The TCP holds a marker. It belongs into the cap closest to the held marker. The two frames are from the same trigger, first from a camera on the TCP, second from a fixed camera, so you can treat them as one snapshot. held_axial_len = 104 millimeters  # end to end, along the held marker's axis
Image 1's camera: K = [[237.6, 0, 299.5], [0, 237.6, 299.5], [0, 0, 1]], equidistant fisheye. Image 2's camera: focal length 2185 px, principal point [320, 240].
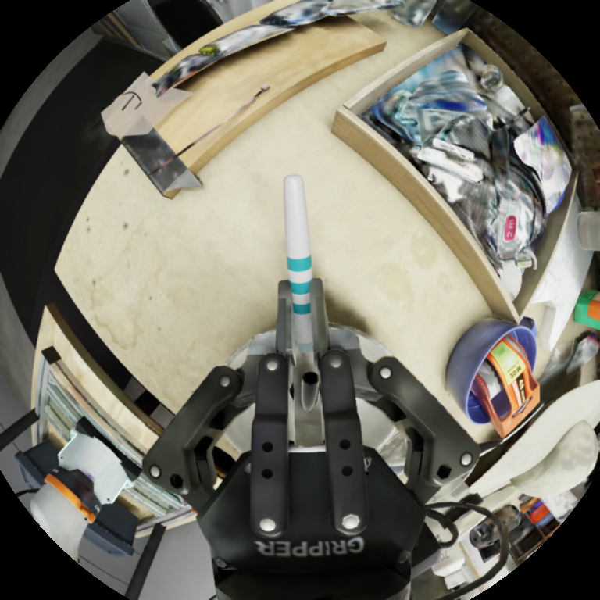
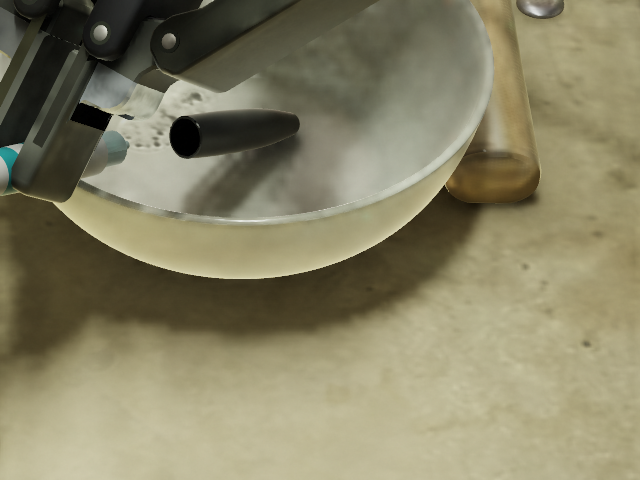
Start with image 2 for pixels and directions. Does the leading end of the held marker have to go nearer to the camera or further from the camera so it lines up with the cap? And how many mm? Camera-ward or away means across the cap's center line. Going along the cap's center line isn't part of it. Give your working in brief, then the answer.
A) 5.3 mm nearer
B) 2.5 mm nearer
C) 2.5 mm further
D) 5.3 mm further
Image 2: leading end at [127, 144], cap at [185, 137]
Image 1: leading end at [306, 354], cap at [310, 377]
Let g be the gap along the axis, d the offset away from image 2's camera, and s the offset downward in image 2
s ≈ -0.1 mm
In image 2 it looks 15.5 mm out along the axis: 0.64 g + 0.77 d = 15.5
In image 1 it looks -4.1 mm across the axis (right is positive): 0.78 d - 0.62 s = -4.1
Solving: g = 30.6 mm, d = -5.3 mm
Answer: D

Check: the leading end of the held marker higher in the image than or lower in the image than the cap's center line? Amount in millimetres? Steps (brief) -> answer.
Leading end at [127, 144], cap at [185, 137]
Gap along the axis ≈ 30.4 mm
Pushed straight in, it lands at [199, 135]
Its miss has a component of 0.3 px toward the top of the picture
Scale that way ≈ 3.56 px/mm
Offset = 0.3 / 3.56 = 0.1 mm
Answer: 0.1 mm higher

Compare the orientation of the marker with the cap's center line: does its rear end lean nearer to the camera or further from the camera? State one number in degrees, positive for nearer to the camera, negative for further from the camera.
4

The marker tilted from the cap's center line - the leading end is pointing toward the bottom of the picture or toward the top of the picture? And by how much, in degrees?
3 degrees up
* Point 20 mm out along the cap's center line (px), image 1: [312, 361]
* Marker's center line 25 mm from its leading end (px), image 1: [303, 325]
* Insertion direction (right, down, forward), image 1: [-0.01, 0.80, 0.60]
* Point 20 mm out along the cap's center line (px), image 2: [138, 143]
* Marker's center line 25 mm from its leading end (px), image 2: [69, 157]
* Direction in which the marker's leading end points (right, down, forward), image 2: [0.53, -0.17, 0.83]
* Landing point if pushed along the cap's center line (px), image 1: [304, 381]
